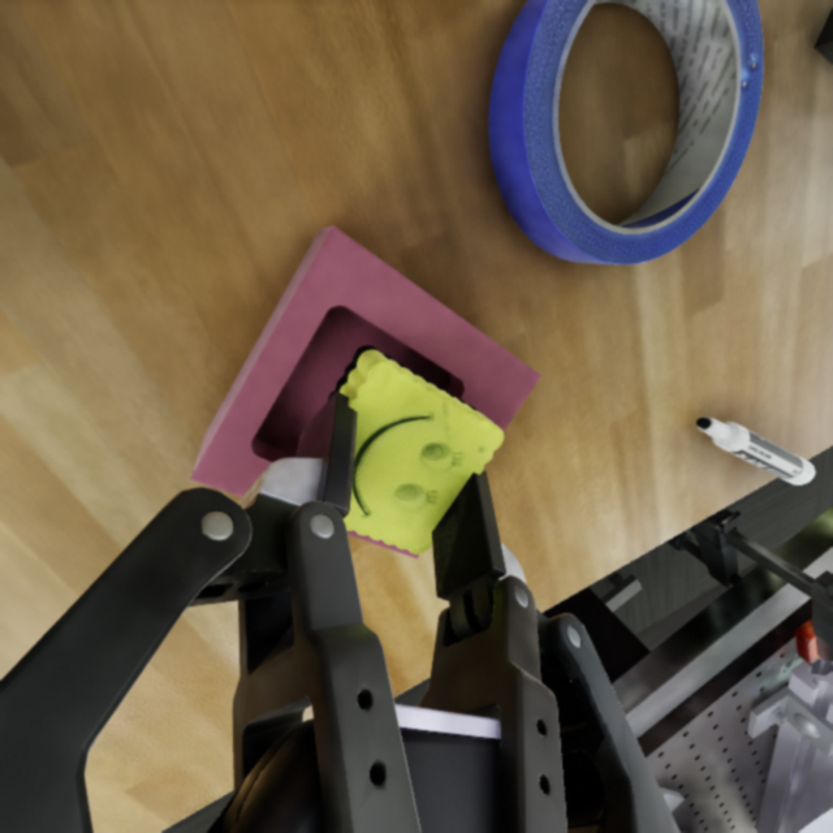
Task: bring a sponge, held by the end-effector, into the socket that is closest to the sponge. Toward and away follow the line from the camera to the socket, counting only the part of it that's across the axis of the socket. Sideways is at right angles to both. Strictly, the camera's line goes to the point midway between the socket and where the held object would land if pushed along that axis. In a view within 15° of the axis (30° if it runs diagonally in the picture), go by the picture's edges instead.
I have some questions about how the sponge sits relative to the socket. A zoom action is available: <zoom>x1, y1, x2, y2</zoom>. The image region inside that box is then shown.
<zoom>200, 300, 610, 710</zoom>
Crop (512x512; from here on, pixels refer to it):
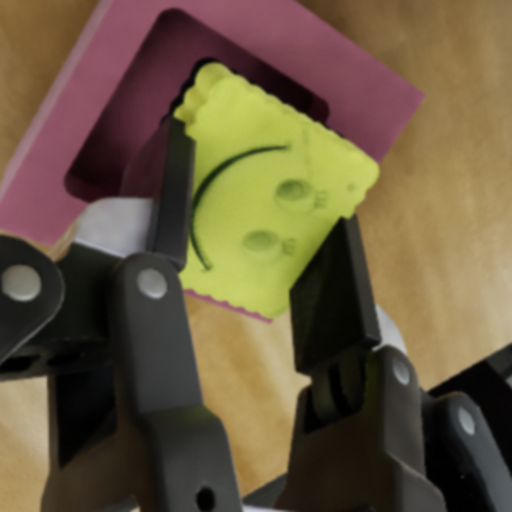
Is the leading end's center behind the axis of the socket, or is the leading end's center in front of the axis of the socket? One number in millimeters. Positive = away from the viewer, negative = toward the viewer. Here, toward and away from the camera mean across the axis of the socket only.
9.8
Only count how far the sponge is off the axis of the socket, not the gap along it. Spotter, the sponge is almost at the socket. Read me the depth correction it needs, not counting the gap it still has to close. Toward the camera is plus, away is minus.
+9.8 mm
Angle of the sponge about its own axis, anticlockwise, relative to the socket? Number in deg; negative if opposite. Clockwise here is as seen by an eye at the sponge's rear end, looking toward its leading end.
0
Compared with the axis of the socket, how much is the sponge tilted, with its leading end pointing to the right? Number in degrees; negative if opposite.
0
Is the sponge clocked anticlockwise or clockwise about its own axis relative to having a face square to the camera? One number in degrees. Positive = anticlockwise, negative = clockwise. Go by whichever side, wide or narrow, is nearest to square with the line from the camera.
29
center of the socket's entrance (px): x=204, y=146
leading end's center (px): x=231, y=175
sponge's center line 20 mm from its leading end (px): x=252, y=209
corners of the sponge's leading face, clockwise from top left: x=201, y=49, x=349, y=138, x=255, y=277, x=100, y=217
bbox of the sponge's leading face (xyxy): [100, 49, 349, 277]
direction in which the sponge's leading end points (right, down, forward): [-0.32, -0.36, 0.88]
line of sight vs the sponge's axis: 29 degrees
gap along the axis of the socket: 4.5 mm
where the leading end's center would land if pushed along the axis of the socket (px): x=227, y=169
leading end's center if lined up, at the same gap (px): x=207, y=152
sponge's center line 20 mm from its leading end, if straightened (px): x=252, y=209
